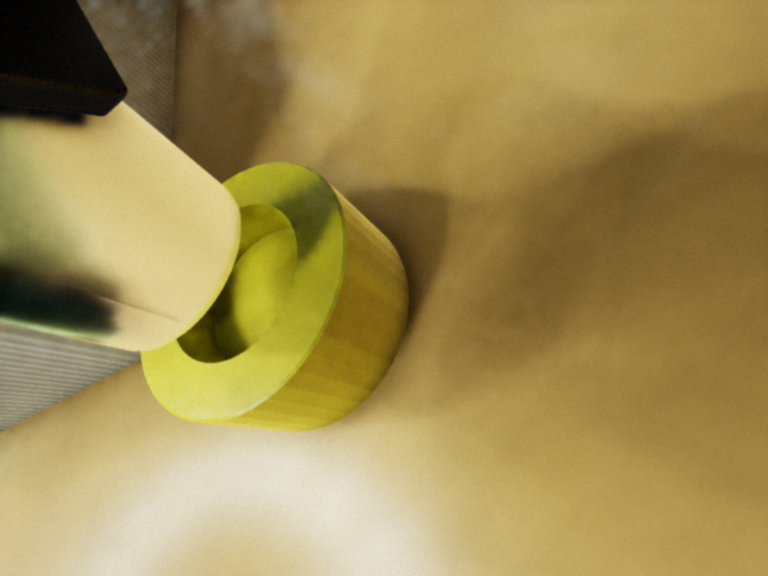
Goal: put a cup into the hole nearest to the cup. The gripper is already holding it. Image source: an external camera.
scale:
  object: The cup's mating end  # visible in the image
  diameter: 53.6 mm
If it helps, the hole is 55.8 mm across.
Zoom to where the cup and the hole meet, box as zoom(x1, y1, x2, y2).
zoom(0, 60, 470, 530)
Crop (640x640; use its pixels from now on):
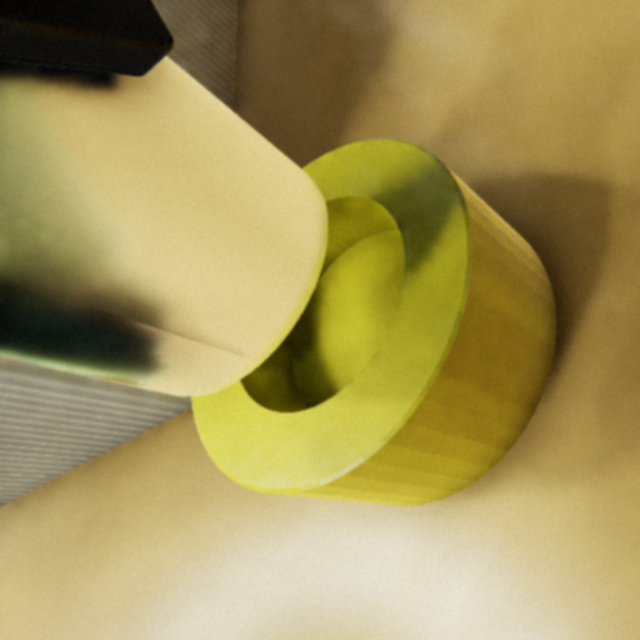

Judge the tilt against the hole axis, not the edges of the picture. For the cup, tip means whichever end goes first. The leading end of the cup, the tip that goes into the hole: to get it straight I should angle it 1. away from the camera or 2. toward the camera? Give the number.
1

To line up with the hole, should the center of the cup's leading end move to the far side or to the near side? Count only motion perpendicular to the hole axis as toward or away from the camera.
far side

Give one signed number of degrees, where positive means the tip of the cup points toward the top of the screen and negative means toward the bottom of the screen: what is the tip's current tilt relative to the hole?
-2

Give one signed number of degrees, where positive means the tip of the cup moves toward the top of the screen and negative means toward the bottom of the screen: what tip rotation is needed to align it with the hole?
2

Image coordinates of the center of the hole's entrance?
[313, 298]

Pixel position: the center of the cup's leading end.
[249, 283]

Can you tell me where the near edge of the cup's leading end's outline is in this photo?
[309, 311]

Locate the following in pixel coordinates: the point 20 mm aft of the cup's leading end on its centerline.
[155, 237]

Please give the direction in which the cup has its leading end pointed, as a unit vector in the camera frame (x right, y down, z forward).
[0.50, 0.39, 0.77]

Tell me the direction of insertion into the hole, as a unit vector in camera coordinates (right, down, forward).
[0.47, 0.34, 0.81]

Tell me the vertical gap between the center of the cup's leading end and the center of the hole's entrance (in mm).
19

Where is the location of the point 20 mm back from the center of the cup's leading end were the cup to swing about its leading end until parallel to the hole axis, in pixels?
[155, 241]

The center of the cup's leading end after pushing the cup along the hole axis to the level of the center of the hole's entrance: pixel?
[317, 313]

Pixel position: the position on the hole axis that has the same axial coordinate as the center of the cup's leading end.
[246, 267]

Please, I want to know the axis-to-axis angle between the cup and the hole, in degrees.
4
